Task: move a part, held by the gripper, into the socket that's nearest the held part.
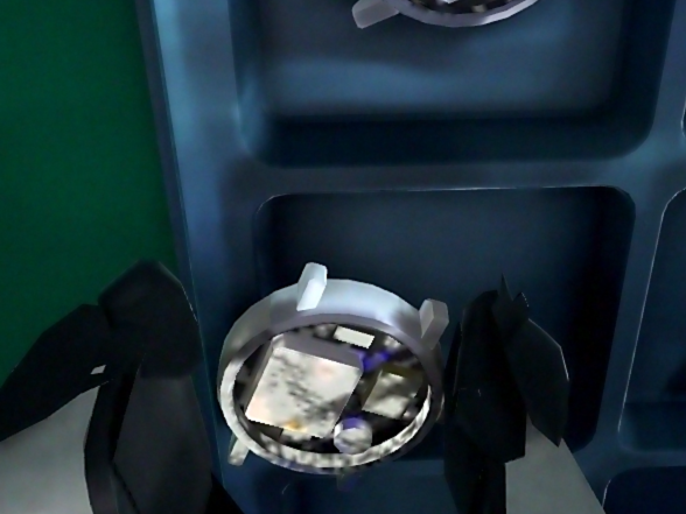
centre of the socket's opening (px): (439, 338)
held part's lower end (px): (332, 359)
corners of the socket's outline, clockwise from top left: (249, 195), (639, 185), (589, 452), (276, 463)
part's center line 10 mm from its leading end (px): (332, 401)
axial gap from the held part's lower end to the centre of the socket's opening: 8.9 mm
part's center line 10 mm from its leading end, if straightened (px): (332, 400)
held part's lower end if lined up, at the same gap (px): (444, 371)
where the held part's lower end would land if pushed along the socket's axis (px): (332, 326)
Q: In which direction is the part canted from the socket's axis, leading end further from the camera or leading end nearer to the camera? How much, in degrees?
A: nearer, 1°
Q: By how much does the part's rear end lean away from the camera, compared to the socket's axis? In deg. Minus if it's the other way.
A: 1
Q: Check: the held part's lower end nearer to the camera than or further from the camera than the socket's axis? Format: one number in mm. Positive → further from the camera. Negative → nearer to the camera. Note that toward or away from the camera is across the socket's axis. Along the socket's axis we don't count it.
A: -4.7
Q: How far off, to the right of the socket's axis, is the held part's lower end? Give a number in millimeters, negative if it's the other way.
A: -19.0
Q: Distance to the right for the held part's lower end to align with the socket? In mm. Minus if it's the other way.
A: 19.0
